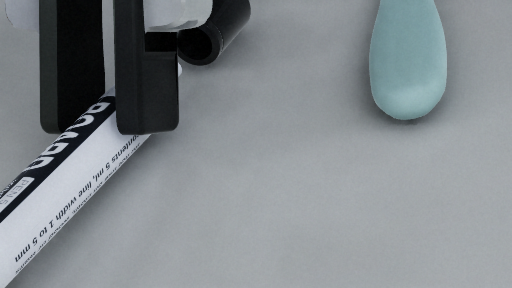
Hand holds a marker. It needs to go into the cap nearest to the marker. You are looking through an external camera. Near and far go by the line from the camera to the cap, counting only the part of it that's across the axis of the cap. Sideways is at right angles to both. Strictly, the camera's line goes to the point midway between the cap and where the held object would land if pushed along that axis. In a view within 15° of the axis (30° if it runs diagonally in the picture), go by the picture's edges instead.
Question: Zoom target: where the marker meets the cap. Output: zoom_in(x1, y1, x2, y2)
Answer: zoom_in(160, 0, 260, 100)
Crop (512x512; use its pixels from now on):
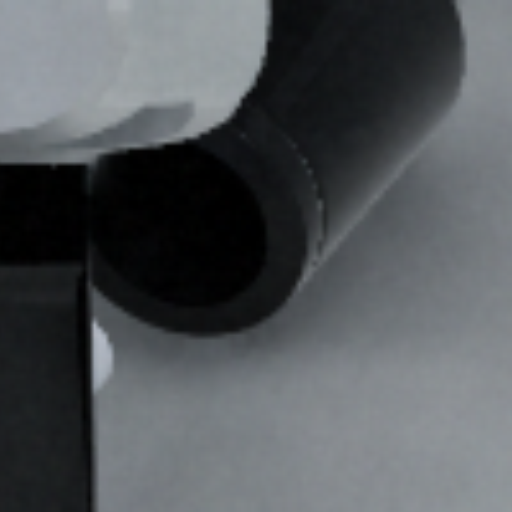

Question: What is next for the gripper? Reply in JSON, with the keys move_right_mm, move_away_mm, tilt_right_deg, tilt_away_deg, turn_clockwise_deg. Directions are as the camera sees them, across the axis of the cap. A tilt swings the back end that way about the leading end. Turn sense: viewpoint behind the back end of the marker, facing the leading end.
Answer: {"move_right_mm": 0.5, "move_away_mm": -5.6, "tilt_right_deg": 6, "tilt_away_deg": 1, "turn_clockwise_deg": 0}

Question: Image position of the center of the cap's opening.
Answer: [175, 221]

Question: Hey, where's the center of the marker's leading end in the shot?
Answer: [78, 341]

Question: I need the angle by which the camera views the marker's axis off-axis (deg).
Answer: 38°

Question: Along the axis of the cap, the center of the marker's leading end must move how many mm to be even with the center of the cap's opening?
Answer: 6.8 mm

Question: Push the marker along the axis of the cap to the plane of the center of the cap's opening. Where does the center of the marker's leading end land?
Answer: [122, 279]

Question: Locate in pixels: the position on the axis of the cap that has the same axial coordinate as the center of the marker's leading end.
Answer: [130, 283]
